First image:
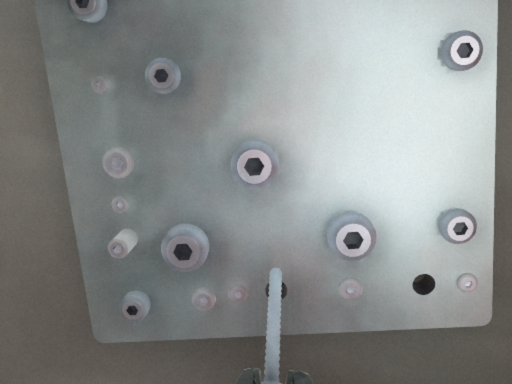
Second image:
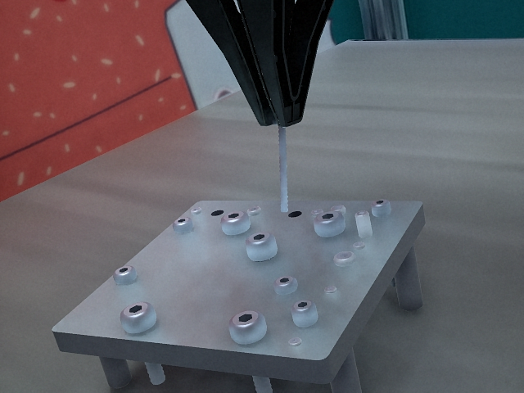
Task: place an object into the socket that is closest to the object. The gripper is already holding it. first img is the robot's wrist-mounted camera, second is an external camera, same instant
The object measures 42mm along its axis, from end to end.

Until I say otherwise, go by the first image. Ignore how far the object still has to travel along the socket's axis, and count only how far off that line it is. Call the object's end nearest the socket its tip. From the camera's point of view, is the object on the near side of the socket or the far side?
The near side.
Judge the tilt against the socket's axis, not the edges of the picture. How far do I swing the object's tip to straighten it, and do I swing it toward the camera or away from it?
18°, away from the camera
